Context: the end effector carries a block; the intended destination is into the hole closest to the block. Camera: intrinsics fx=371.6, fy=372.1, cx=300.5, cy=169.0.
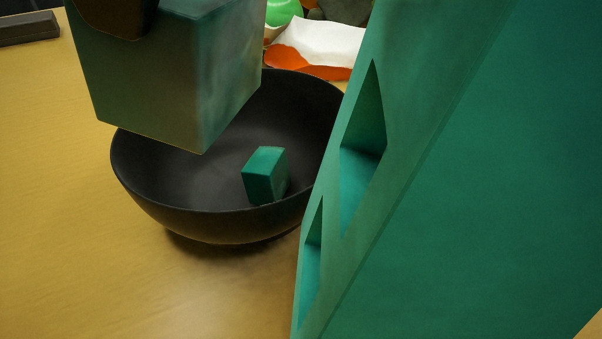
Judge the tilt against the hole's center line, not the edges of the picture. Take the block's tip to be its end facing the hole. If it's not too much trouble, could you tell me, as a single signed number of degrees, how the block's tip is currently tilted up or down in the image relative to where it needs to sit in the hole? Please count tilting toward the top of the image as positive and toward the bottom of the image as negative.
-4°
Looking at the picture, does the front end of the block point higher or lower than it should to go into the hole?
lower
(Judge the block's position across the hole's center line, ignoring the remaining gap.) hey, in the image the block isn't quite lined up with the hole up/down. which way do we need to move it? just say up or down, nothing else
down
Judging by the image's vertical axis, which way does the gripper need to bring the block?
Down
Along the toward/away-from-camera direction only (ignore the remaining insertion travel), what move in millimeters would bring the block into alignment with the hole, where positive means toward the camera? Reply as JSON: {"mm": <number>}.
{"mm": -16.4}
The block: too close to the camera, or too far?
Too close
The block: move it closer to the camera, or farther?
Farther
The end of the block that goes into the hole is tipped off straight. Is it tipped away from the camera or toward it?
toward
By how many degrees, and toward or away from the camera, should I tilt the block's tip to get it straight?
11 degrees, away from the camera.
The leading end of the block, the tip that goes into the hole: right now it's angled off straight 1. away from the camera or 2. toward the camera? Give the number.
2
